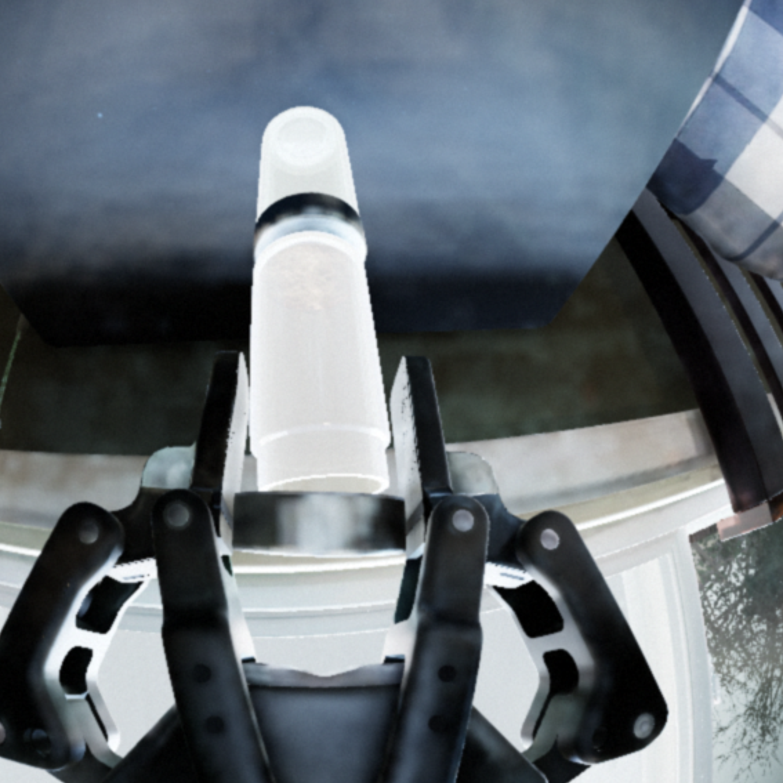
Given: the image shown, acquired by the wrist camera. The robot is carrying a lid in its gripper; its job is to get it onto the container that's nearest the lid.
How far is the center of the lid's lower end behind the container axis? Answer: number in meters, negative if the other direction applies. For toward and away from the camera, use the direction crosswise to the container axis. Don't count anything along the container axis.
-0.0168
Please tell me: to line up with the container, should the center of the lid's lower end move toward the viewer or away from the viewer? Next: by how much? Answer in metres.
0.0168 m away
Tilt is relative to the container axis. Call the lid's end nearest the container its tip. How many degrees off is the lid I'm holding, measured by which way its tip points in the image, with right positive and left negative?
5.2°
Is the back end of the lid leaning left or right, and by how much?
Left, 5.2°
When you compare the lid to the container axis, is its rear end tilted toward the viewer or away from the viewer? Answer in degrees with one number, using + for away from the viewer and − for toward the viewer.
7.0
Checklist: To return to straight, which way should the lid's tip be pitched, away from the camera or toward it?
The tip should be pitched 7.0° away from the camera.
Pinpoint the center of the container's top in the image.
(324, 491)
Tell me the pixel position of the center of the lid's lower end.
(318, 500)
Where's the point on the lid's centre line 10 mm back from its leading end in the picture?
(317, 539)
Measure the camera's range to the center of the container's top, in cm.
13.1 cm
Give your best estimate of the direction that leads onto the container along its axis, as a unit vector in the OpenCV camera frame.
[-0.09, -0.85, 0.53]
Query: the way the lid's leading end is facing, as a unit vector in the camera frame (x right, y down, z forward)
[0.01, -0.90, 0.43]
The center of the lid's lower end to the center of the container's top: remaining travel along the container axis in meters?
0.0061 m
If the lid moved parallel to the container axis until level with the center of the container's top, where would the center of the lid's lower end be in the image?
(316, 477)
